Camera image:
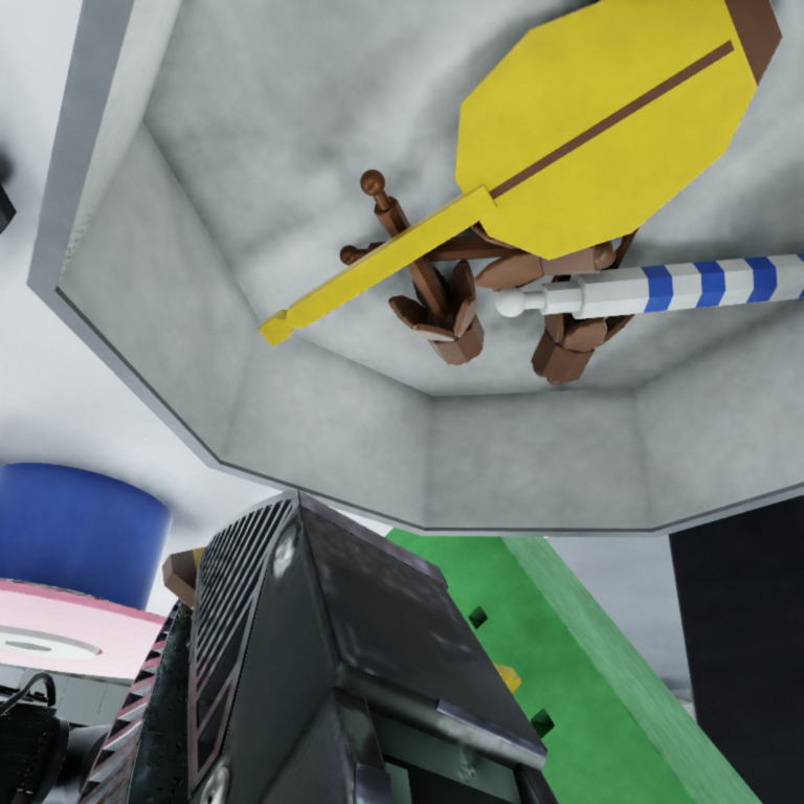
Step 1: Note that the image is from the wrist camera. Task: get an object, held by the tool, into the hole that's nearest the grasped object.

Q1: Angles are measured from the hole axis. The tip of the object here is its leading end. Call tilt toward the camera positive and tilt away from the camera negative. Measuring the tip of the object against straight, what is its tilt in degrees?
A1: +7°

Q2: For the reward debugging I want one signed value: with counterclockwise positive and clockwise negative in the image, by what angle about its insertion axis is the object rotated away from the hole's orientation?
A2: 8°

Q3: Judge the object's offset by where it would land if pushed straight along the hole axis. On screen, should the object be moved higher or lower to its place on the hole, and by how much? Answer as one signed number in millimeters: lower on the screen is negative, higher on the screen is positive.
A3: -8 mm

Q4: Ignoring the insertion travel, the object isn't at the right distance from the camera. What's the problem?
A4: It's too far from the camera.

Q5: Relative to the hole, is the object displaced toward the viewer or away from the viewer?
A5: Away from the viewer

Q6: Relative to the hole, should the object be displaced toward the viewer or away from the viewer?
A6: Toward the viewer
